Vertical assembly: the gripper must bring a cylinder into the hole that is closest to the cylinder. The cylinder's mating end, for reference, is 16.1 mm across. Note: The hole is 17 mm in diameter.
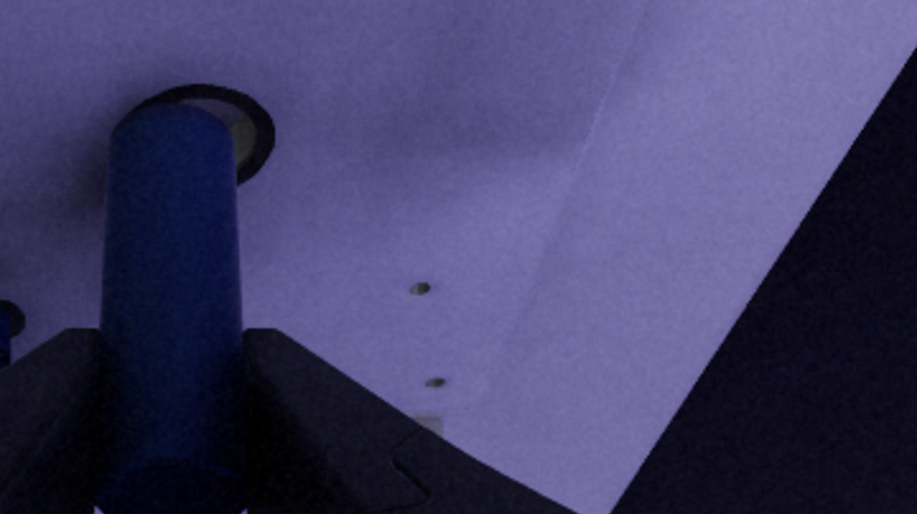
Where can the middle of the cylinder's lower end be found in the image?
(171, 145)
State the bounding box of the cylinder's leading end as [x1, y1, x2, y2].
[108, 100, 234, 187]
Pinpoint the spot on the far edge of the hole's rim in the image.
(198, 186)
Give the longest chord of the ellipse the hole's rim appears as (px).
128
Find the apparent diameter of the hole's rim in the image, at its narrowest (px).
87
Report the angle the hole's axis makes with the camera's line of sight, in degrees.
47
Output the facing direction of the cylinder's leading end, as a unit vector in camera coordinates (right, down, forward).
[0.02, -0.76, 0.65]
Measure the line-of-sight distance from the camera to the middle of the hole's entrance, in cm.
16.0 cm
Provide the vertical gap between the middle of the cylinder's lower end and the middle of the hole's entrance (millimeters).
4.7
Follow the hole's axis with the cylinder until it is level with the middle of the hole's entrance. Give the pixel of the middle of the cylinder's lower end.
(167, 119)
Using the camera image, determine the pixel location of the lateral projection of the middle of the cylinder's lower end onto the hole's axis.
(196, 170)
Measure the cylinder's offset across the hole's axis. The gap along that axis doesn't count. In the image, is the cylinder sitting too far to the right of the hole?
No
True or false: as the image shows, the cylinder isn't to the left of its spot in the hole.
False
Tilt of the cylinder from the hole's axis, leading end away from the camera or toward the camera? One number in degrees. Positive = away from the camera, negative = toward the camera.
1
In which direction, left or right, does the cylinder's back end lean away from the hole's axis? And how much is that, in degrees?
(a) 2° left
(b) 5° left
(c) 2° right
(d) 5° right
b
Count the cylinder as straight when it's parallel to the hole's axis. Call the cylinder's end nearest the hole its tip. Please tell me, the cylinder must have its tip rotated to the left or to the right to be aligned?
To the left.
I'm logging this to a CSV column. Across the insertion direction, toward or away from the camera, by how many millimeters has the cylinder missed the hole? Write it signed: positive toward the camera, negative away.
5.4
